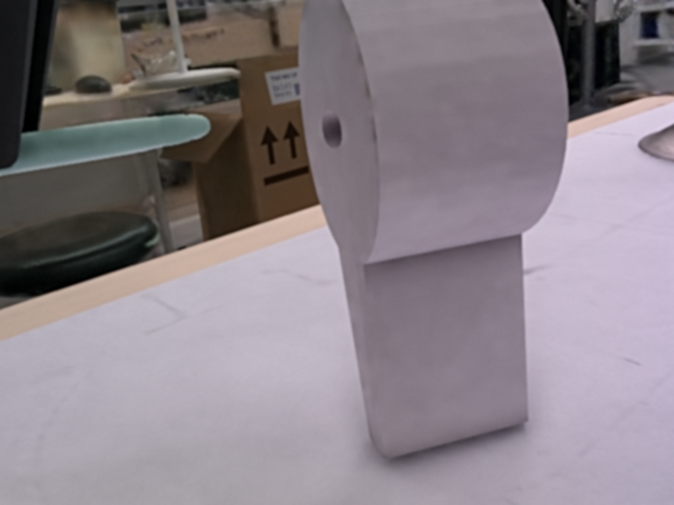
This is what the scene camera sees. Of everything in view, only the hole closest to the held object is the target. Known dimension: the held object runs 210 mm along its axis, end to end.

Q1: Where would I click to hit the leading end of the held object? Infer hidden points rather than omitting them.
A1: (209, 124)
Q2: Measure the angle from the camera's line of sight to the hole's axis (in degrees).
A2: 76
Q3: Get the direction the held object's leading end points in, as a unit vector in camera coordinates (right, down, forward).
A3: [0.96, -0.19, 0.20]
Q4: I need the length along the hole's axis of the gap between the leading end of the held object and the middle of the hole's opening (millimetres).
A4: 29.3
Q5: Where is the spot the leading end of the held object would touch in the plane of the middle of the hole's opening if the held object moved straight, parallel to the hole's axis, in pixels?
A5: (329, 107)
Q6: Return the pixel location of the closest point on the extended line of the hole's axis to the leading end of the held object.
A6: (213, 147)
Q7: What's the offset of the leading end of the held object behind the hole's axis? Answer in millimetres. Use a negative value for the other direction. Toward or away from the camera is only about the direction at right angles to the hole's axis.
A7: -1.2
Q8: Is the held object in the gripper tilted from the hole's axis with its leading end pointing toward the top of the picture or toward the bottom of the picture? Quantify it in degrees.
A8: 1 degree up
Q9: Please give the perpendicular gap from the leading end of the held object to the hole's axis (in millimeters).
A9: 5.5
